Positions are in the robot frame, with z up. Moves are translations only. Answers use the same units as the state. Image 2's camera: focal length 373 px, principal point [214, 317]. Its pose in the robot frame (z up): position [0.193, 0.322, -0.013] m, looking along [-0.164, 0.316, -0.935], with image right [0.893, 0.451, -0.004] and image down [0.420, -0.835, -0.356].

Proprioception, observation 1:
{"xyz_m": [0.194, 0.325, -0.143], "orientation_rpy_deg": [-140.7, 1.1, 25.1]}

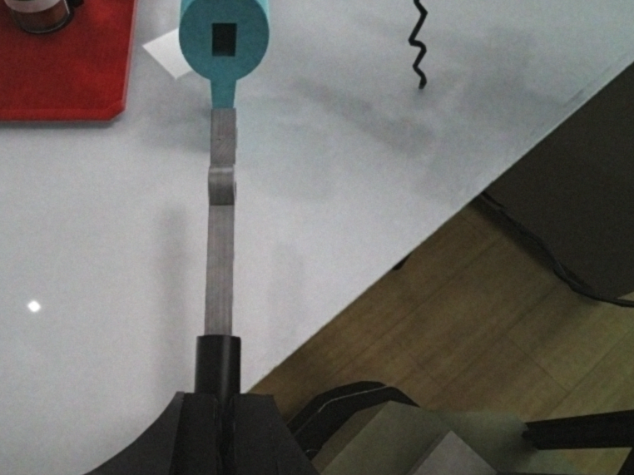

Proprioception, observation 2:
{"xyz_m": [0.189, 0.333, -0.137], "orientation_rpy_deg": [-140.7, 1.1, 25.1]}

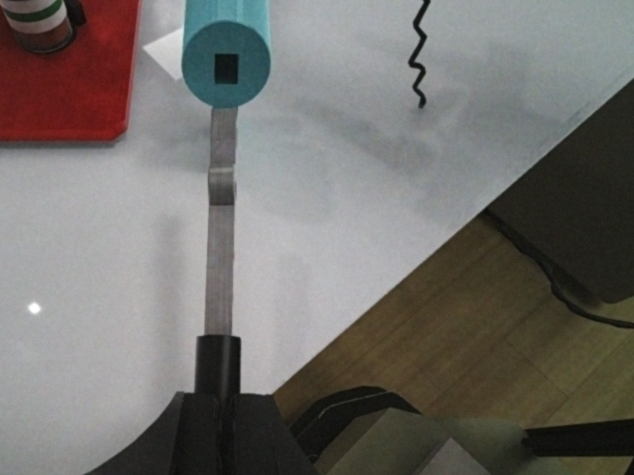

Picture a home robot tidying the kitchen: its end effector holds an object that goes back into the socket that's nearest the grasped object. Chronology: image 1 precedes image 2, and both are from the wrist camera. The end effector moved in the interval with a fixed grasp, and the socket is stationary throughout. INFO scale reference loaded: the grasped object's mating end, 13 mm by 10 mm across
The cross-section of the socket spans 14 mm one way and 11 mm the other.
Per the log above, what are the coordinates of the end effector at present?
[0.189, 0.333, -0.137]
